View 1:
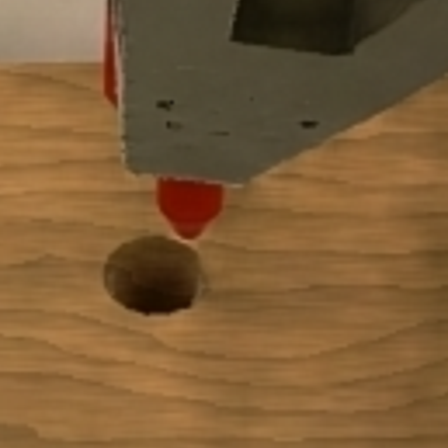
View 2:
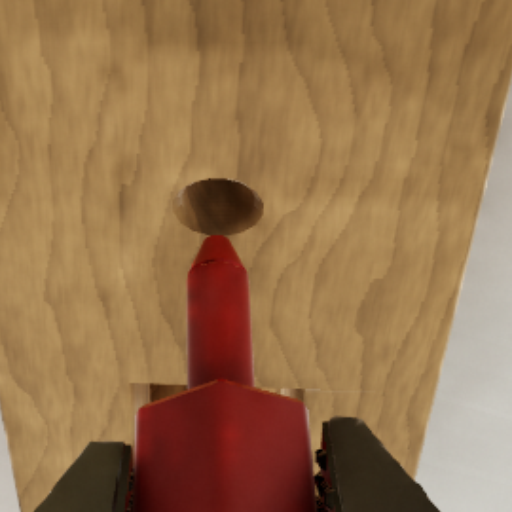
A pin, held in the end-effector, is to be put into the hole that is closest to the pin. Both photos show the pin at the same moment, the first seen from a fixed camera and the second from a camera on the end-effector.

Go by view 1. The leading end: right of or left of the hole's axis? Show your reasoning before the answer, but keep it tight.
Leading end at (188, 229), hole at (155, 275)
Gap along the axis ≈ 7.1 mm
Pushed straight in, it lands at (185, 275)
Its miss has a component of 29.5 px right
Scale that way ≈ 9.65 px/mm
Offset = 29.5 / 9.65 = 3.1 mm
Final answer: Right
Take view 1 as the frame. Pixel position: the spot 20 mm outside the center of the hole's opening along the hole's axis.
(162, 144)
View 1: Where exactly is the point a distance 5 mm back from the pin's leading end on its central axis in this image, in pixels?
(189, 198)
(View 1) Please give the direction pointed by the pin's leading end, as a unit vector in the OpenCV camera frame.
[0.01, 0.65, 0.76]
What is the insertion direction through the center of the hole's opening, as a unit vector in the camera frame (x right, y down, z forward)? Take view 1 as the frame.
[0.00, 0.70, 0.72]
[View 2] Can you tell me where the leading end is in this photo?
(216, 241)
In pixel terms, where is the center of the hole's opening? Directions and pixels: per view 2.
(217, 207)
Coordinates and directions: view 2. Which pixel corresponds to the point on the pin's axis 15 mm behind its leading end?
(220, 360)
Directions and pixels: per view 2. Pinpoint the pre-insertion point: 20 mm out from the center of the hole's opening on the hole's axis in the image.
(212, 357)
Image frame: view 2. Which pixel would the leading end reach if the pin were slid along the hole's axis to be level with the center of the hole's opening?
(218, 191)
